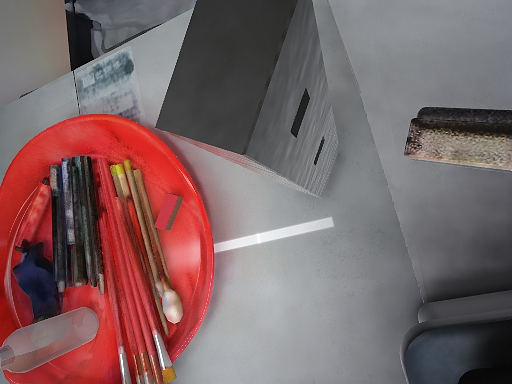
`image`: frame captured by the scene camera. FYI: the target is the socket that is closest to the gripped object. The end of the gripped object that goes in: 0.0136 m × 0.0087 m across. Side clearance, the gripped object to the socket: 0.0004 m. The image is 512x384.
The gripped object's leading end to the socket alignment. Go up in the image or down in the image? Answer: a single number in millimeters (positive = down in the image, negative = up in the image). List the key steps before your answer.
Leading end at (408, 135), socket at (300, 114)
Gap along the axis ≈ 31.8 mm
Pushed straight in, it lands at (300, 109)
Its miss has a component of 4.6 px up in the image
Scale that way ≈ 3.3 px/mm
Offset = 4.6 / 3.3 = 1.4 mm
Answer: +1.4
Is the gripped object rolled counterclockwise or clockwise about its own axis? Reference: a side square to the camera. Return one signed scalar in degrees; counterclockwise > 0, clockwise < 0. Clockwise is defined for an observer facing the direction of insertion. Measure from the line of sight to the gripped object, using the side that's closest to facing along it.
-15
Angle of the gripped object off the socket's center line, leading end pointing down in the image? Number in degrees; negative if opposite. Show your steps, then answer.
Leading end at (408, 135)
10 mm back along its center line: (450, 138)
If it were straight, that would be at (448, 144)
The difference has a component of 6.3 px up in the image
At about 4.04 px/mm, that's 6.3 / 4.04 = 1.6 mm
Its tail end leans asin(1.6 / 10) = 9° that way, so its leading end points down in the image
Answer: +9
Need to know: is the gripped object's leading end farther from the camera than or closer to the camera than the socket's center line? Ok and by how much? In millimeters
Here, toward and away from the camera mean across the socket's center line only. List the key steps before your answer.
Leading end at (408, 135), socket at (300, 114)
Gap along the axis ≈ 31.8 mm
Pushed straight in, it lands at (300, 109)
Its miss has a component of 1.3 px closer to the camera
Scale that way ≈ 0.82 px/mm
Offset = 1.3 / 0.82 = 1.6 mm
Answer: Closer, 1.6 mm
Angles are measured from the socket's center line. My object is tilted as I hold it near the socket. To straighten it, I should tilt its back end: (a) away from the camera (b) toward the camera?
a
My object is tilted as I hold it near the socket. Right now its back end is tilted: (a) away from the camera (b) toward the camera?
b
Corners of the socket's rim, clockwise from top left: (305, 86), (310, 98), (295, 139), (290, 131)
